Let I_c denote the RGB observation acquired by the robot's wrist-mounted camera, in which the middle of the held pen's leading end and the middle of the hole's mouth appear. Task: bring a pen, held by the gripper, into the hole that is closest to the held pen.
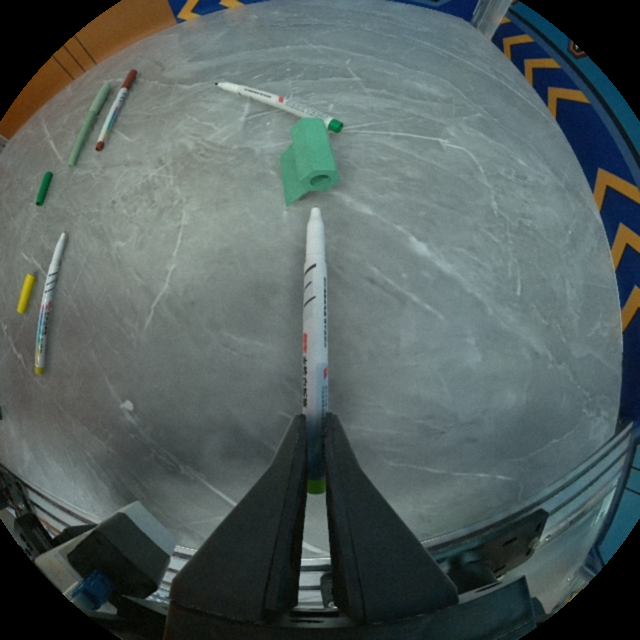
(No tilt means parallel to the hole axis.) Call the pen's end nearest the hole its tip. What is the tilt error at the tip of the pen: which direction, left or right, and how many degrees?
Right, 9°
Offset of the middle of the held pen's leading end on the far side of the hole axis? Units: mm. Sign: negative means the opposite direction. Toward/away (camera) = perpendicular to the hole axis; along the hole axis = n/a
-1.4
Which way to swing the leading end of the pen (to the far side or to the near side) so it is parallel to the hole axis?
near side
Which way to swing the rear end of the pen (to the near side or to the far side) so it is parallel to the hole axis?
far side
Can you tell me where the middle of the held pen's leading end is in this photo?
(315, 206)
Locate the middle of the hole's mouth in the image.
(320, 180)
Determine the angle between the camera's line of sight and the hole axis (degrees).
56 degrees
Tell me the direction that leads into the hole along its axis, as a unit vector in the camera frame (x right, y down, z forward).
[-0.16, -0.98, 0.07]
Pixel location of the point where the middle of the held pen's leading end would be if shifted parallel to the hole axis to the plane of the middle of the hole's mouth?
(311, 181)
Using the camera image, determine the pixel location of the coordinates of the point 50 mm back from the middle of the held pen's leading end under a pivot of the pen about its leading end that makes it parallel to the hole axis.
(333, 303)
